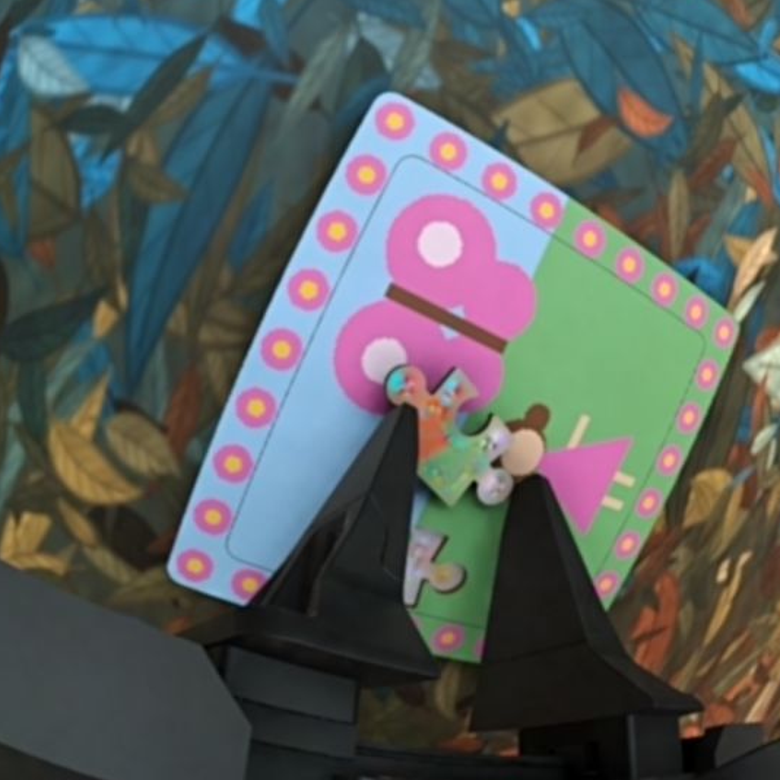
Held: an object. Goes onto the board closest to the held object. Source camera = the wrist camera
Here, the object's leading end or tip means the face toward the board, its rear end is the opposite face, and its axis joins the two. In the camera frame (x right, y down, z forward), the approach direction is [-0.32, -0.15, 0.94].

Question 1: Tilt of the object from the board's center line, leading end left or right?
left
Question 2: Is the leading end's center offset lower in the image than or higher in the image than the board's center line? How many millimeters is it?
higher, 4 mm
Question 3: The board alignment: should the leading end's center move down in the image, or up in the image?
down
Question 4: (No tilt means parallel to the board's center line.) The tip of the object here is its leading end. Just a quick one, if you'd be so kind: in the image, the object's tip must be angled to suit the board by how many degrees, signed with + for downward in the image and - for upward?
+4°
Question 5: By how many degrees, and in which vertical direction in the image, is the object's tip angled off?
4° up
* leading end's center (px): (450, 437)
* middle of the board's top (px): (496, 442)
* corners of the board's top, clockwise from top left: (383, 84), (743, 323), (567, 676), (162, 577)
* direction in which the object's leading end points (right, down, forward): [-0.40, -0.21, 0.89]
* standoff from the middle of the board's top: 4 mm
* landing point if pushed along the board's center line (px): (445, 433)
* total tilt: 6°
